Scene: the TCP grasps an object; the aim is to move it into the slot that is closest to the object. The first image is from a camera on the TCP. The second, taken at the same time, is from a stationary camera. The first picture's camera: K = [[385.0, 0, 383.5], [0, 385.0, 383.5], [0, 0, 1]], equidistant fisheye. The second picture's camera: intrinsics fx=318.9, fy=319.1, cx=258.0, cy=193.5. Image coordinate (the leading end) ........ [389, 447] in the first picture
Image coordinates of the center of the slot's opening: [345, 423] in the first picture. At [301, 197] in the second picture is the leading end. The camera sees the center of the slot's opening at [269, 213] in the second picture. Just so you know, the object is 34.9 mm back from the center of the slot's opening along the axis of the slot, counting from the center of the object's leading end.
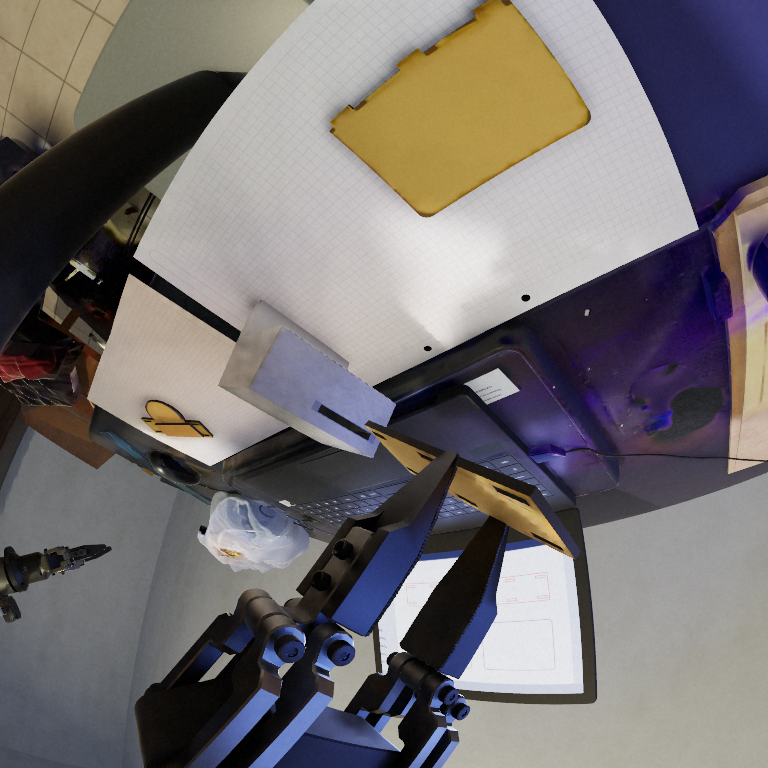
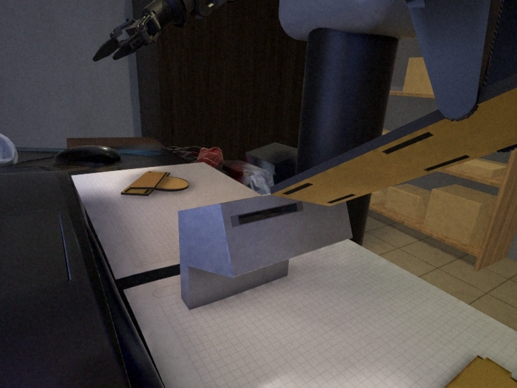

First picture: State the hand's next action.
Swing the object's tail end 6 deg toward the top of the picture and 12 deg further from the camera, pivoting on its leading end. Roll it 16 deg anticlockwise, as seen from its tail end. Shift the object 7 mm toward the top of the picture and 4 mm nearer to the camera. Then slide it straight in.
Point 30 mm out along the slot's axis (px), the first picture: [379, 429]
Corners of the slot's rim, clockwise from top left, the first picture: [321, 404], [371, 433], [368, 440], [317, 411]
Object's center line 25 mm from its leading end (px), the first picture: [415, 460]
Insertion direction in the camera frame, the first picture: [-0.62, -0.01, 0.79]
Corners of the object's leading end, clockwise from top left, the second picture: [269, 187], [328, 199], [329, 206], [269, 195]
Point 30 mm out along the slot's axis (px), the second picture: [307, 209]
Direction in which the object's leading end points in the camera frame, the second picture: [-0.62, 0.28, 0.73]
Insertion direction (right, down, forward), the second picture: [-0.53, 0.10, 0.84]
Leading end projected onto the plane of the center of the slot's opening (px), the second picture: [257, 203]
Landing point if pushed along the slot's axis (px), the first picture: [349, 437]
